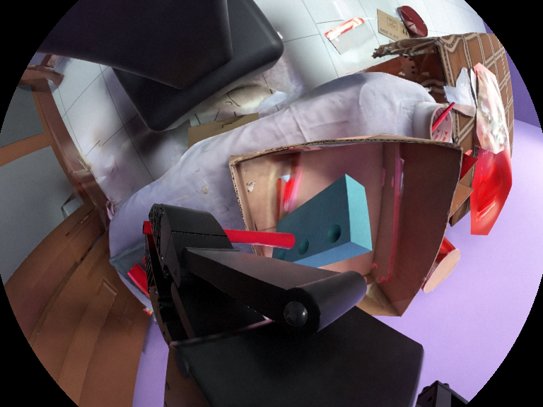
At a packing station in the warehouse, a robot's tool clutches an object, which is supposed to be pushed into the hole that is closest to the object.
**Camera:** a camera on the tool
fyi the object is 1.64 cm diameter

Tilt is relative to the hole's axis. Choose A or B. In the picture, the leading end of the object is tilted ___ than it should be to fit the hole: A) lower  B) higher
B

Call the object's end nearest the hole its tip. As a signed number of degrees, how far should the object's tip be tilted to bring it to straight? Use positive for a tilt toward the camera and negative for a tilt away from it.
+18°
